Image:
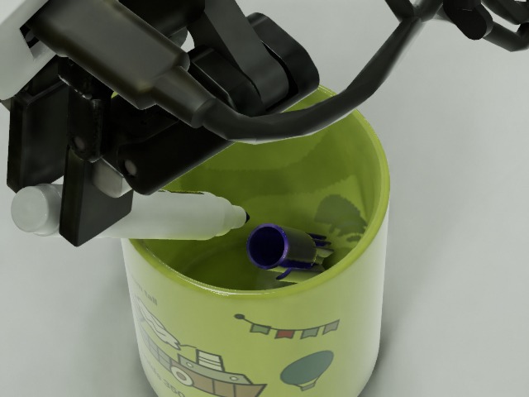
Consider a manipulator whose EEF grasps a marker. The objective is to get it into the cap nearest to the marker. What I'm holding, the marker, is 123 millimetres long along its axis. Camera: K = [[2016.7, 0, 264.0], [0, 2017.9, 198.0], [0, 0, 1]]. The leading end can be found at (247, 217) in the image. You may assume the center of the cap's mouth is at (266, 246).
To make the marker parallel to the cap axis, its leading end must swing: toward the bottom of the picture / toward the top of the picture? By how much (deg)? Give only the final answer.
5 degrees down
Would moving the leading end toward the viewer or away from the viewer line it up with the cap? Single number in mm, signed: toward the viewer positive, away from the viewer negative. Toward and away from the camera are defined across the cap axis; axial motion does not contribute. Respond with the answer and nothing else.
-0.3
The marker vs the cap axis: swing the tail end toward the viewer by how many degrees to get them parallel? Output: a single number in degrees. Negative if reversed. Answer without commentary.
1
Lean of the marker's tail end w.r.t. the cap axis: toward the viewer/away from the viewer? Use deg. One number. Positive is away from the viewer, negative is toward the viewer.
1
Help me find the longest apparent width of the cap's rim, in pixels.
40
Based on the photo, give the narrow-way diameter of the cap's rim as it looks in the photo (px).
35
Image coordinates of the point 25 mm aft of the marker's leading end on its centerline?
(209, 216)
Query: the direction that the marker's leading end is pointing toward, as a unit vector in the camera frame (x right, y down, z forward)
[0.48, 0.03, 0.88]
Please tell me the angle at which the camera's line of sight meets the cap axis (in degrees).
27
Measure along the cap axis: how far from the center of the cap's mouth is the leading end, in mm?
18.0 mm
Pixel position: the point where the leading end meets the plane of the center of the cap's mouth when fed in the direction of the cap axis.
(272, 222)
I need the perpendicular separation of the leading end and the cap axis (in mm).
8.0
